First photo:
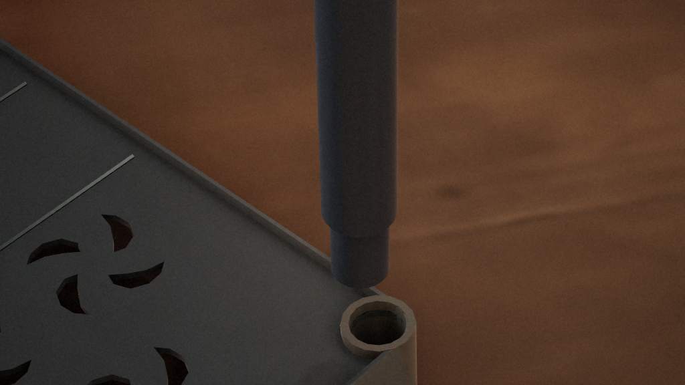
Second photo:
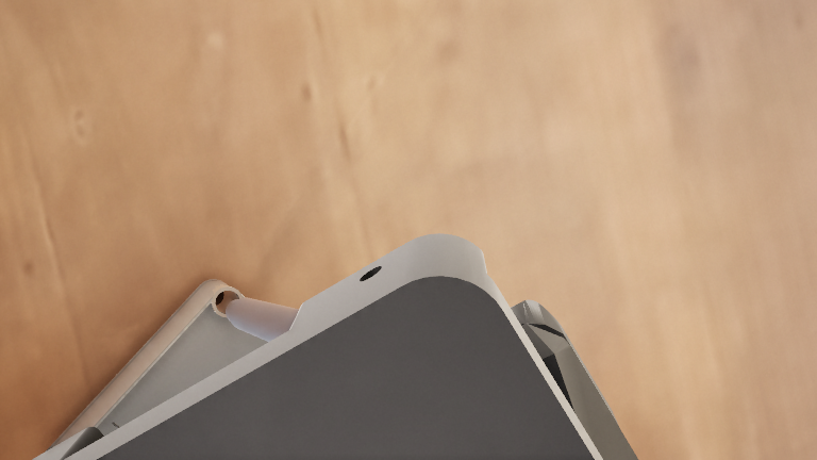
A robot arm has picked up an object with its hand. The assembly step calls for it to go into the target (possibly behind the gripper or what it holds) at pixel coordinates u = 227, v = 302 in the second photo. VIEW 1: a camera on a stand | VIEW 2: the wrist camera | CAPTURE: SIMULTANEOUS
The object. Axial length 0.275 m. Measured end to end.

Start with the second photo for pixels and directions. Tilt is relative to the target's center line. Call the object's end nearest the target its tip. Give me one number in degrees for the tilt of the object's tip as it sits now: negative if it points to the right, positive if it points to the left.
+2.0°
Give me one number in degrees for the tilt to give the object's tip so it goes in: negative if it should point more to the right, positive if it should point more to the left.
-2.0°
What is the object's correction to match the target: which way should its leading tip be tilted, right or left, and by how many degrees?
Right, 2.0 degrees
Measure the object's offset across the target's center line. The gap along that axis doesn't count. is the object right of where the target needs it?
yes
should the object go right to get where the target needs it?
no
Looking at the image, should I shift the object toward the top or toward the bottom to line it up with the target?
Shift it toward the top of the image.
